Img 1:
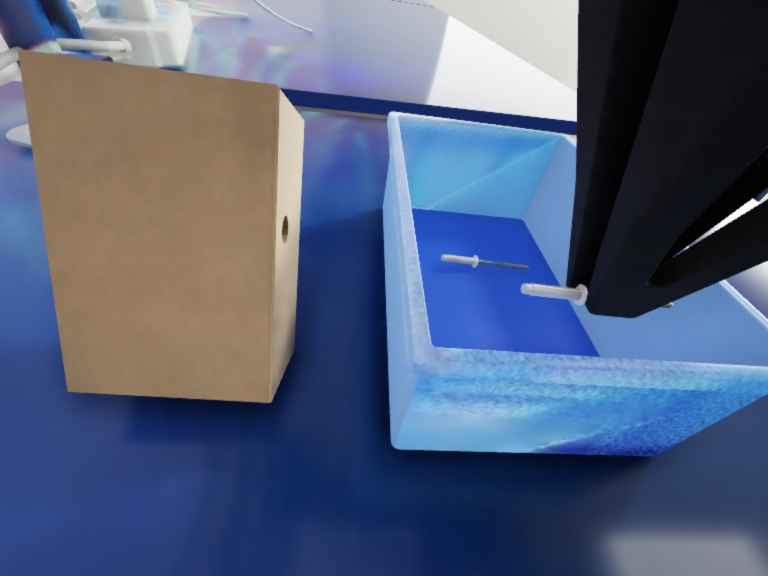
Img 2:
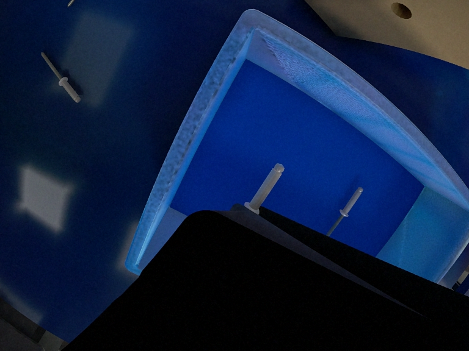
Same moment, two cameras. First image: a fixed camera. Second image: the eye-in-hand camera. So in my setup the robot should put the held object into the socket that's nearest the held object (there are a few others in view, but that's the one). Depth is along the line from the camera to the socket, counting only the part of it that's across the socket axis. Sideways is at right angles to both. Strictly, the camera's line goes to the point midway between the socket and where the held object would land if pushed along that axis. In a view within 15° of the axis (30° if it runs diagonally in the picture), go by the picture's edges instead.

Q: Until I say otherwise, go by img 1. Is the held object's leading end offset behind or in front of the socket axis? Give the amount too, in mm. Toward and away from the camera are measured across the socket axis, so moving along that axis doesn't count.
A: in front, 1.6 mm
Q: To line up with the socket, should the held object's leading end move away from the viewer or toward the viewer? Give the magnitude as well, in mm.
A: away, 1.6 mm
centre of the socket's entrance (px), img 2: (401, 10)
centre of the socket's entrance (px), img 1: (285, 230)
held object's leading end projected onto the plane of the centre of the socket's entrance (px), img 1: (281, 266)
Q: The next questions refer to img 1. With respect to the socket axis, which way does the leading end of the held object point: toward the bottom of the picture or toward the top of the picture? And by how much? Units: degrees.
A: up, 1 deg
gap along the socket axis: 65.9 mm
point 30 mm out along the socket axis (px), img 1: (397, 241)
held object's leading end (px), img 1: (521, 288)
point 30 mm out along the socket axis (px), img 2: (367, 79)
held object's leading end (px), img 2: (281, 164)
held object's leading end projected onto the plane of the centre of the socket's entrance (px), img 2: (374, 1)
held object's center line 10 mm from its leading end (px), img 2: (264, 190)
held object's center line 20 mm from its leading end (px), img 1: (588, 295)
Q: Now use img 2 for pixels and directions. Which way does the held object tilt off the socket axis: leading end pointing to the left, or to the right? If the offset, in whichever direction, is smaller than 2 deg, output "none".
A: none
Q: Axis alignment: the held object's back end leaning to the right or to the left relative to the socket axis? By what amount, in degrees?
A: left, 1 deg
